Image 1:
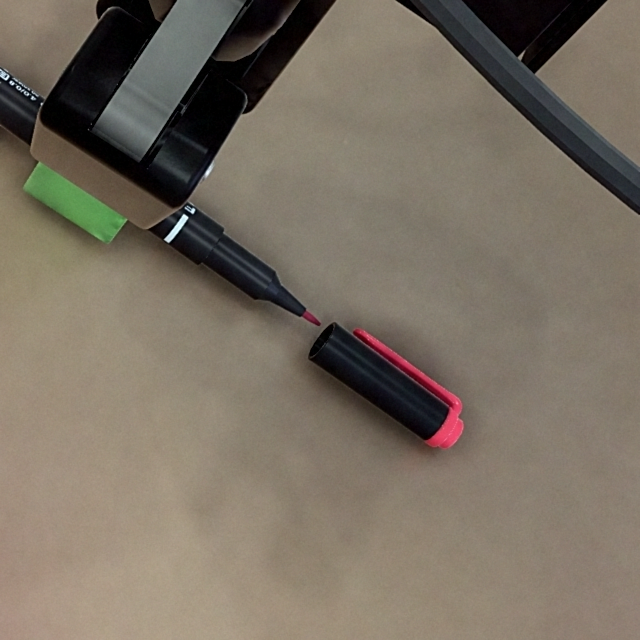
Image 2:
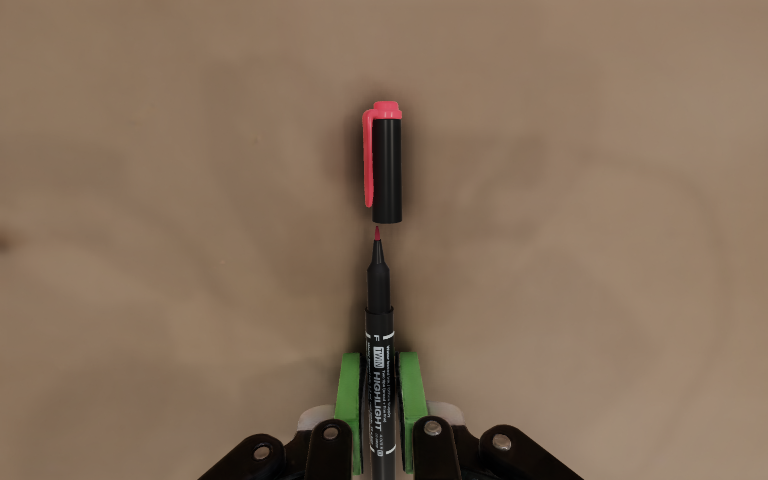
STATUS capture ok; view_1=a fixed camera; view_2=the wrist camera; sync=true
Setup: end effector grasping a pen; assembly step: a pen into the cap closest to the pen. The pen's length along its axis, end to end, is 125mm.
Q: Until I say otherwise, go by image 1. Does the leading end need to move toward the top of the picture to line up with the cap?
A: No
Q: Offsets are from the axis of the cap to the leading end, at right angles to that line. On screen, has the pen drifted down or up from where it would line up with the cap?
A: Up
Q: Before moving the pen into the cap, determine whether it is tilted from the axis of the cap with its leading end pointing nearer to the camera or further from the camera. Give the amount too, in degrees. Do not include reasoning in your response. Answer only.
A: Further, 0.5 degrees
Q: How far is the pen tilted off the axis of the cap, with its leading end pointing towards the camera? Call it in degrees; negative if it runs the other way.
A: -0.5
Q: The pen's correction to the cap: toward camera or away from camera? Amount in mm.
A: Toward camera, 2.3 mm.
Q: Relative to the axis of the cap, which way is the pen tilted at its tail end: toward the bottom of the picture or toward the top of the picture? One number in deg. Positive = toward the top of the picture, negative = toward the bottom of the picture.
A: -0.3
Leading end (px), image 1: (320, 325)
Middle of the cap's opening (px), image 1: (321, 340)
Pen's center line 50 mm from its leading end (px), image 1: (145, 199)
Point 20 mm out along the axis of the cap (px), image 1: (252, 290)
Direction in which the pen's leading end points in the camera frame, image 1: [0.79, 0.57, 0.22]
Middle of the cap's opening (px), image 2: (387, 220)
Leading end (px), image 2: (377, 225)
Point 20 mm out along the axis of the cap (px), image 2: (387, 274)
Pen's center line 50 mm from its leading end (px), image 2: (380, 353)
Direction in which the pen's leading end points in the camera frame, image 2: [-0.02, -0.97, -0.24]
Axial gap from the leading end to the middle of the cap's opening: 1.8 mm
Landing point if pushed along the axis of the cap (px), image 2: (376, 220)
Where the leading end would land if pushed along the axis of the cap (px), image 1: (326, 329)
